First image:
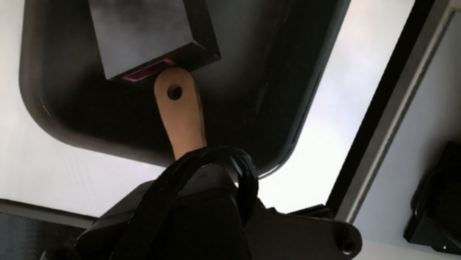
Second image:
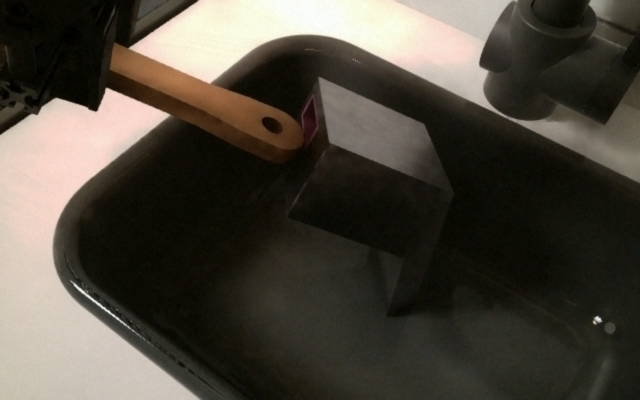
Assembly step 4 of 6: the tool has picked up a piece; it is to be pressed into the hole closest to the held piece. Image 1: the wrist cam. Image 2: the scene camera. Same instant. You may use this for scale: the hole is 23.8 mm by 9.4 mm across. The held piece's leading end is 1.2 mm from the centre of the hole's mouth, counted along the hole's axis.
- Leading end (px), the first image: (171, 69)
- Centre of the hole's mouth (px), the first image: (149, 70)
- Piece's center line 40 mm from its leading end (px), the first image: (189, 141)
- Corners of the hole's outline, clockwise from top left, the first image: (125, 76), (163, 60), (173, 64), (137, 80)
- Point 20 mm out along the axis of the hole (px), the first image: (158, 106)
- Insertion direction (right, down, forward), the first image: [-0.26, -0.96, 0.11]
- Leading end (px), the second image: (300, 145)
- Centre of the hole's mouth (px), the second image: (309, 120)
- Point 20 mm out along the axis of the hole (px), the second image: (262, 101)
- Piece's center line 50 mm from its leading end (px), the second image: (176, 93)
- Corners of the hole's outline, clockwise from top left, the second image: (312, 97), (317, 126), (305, 145), (302, 115)
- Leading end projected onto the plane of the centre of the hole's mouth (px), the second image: (302, 146)
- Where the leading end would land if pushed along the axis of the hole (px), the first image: (170, 67)

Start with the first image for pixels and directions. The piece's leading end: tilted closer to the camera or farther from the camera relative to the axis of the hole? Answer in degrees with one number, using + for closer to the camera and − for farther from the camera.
-1

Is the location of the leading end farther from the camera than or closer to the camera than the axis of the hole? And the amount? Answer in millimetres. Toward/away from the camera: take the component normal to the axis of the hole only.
Farther, 1.5 mm

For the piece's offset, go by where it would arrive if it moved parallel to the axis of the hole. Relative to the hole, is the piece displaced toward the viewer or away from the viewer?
Away from the viewer

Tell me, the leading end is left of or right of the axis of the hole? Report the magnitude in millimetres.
Right, 11.4 mm

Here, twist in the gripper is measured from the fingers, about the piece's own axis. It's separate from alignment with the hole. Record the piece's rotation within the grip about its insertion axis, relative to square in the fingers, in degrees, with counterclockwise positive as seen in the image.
+13°

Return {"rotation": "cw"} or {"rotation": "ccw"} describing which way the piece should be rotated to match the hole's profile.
{"rotation": "ccw"}

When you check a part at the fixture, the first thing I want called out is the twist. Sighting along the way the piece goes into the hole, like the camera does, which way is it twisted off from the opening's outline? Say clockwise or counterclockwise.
clockwise
